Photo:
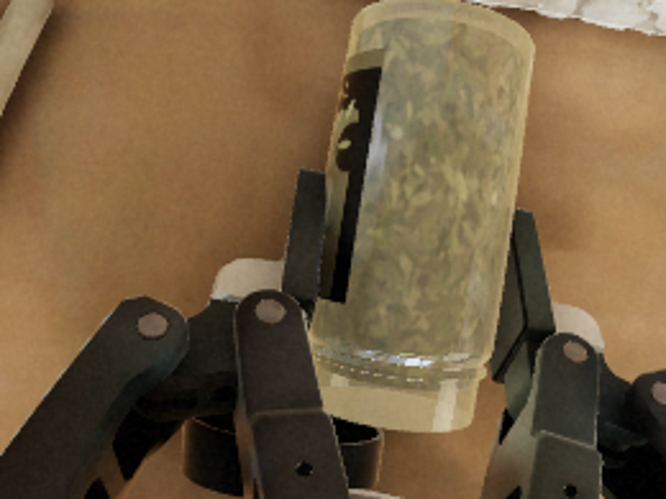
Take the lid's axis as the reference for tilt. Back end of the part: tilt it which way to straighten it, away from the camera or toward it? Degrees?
Away from the camera, 4°

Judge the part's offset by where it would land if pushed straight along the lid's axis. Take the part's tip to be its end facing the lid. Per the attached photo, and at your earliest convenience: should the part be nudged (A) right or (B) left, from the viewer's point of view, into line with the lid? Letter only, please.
B

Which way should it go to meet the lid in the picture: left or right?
Left
